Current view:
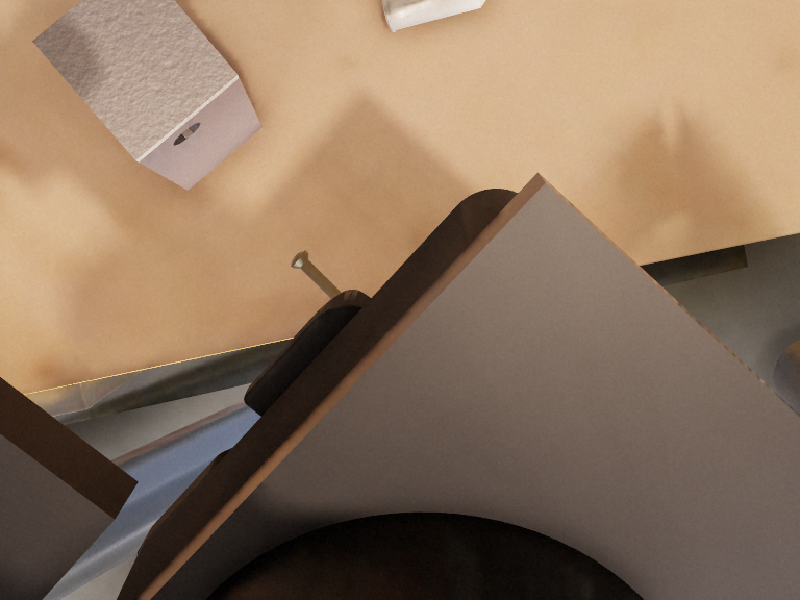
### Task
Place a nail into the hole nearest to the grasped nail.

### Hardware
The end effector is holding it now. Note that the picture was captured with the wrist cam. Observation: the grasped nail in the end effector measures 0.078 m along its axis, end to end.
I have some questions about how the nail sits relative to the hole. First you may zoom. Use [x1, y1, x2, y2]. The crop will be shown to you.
[120, 100, 370, 350]
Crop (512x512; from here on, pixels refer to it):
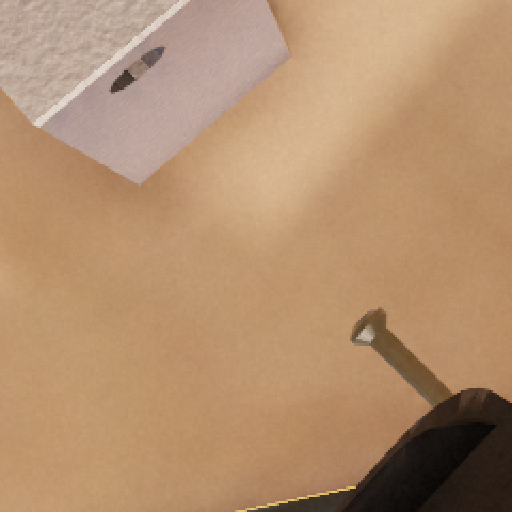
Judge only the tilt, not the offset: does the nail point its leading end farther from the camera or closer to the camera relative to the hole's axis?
farther
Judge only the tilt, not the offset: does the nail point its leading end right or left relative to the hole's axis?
left
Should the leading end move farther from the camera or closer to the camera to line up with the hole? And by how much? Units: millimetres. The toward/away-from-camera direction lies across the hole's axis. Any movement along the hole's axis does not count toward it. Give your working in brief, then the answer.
Leading end at [362, 320], hole at [137, 69]
Gap along the axis ≈ 33.6 mm
Pushed straight in, it lands at [145, 68]
Its miss has a component of 4.7 px farther from the camera
Scale that way ≈ 2.14 px/mm
Offset = 4.7 / 2.14 = 2.2 mm
Answer: 2.2 mm closer
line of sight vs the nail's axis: 78°
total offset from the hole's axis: 2.3 mm
